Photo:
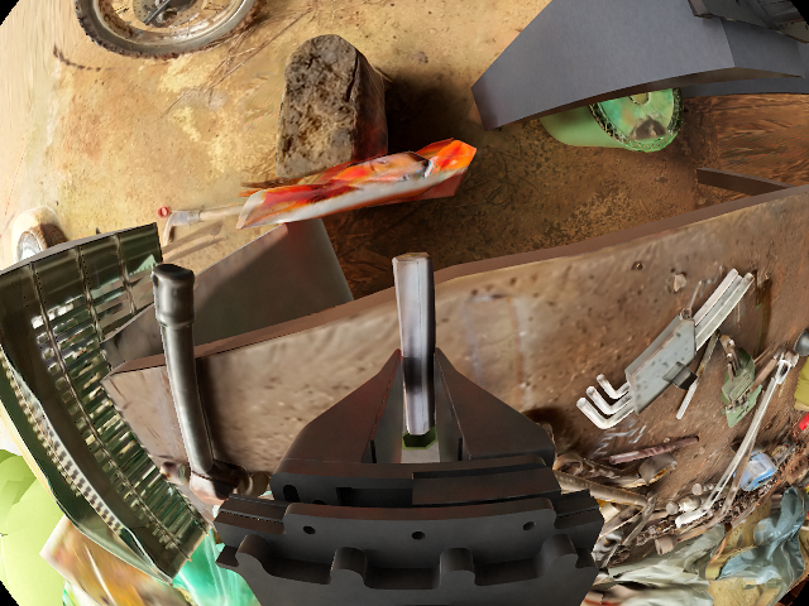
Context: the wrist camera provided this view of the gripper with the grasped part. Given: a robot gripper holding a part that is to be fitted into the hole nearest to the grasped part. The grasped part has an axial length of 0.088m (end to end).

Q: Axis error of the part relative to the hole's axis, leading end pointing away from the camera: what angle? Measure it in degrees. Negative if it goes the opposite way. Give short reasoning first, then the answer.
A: If it were straight, the part would be seen about 45° from end-on
It's seen about 41° from end-on
Its tail end leans 45 - 41 = 4° toward the camera, so its leading end points away from the camera
So: 4
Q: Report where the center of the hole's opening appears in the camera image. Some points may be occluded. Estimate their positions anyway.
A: (420, 436)
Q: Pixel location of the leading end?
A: (420, 428)
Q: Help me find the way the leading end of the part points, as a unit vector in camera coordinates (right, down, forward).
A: [0.06, 0.88, 0.46]
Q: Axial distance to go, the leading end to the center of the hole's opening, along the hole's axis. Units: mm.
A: 2.8 mm
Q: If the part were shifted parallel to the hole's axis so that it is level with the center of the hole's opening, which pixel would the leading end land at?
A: (420, 432)
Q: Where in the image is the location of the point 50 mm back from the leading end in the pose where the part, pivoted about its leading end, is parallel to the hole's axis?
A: (417, 341)
